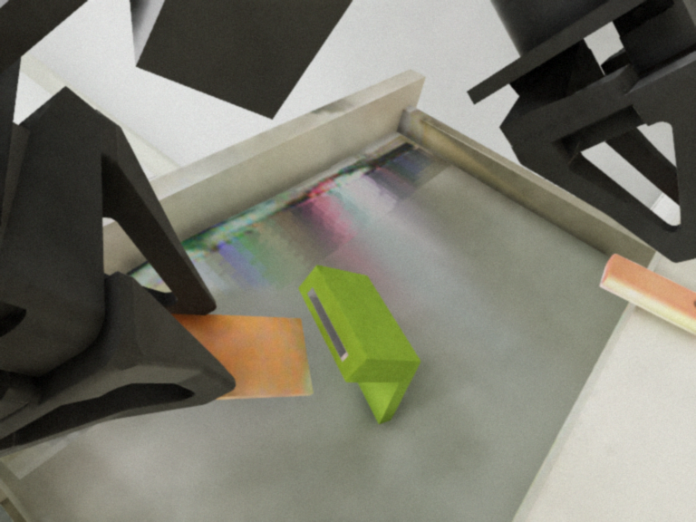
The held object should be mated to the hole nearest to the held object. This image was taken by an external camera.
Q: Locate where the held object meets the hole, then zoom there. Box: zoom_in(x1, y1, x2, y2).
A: zoom_in(170, 260, 390, 480)
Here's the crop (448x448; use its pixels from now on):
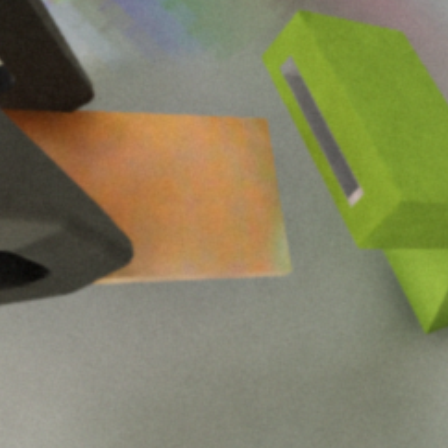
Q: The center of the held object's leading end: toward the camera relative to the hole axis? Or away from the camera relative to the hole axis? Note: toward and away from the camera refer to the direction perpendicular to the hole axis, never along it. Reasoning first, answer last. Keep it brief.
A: Leading end at [276, 194], hole at [319, 127]
Gap along the axis ≈ 3.3 mm
Pushed straight in, it lands at [288, 195]
Its miss has a component of 25.0 px away from the camera
Scale that way ≈ 3.38 px/mm
Offset = 25.0 / 3.38 = 7.4 mm
Final answer: Away
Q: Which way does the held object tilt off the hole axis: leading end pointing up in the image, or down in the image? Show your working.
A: Leading end at [276, 194]
30 mm back along its center line: [135, 194]
If it were straight, that would be at [150, 188]
The difference has a component of 7.3 px down in the image
At about 5.6 px/mm, that's 7.3 / 5.6 = 1.3 mm
Its tail end leans asin(1.3 / 30) = 2° that way, so its leading end points up in the image
Final answer: Up
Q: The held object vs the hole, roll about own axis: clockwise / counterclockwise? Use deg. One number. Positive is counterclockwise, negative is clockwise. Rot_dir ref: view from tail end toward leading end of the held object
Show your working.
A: Across its leading end, its midline runs from [263, 121] to [290, 273]
Matched to the hole, that would run from [252, 133] to [302, 261]
So it's rolled about 17° clockwise
Final answer: -17
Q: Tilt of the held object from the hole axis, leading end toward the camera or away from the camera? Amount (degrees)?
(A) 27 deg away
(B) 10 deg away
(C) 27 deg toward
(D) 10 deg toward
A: D
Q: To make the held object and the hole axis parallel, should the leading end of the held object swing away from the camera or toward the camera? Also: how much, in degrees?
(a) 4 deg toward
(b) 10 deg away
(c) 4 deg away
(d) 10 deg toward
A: b
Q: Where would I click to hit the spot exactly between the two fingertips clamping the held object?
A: [83, 184]
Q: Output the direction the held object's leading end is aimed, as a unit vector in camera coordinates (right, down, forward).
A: [0.81, 0.11, 0.57]
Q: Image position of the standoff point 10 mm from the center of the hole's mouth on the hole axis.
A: [281, 123]
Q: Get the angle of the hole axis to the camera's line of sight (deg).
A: 47 deg
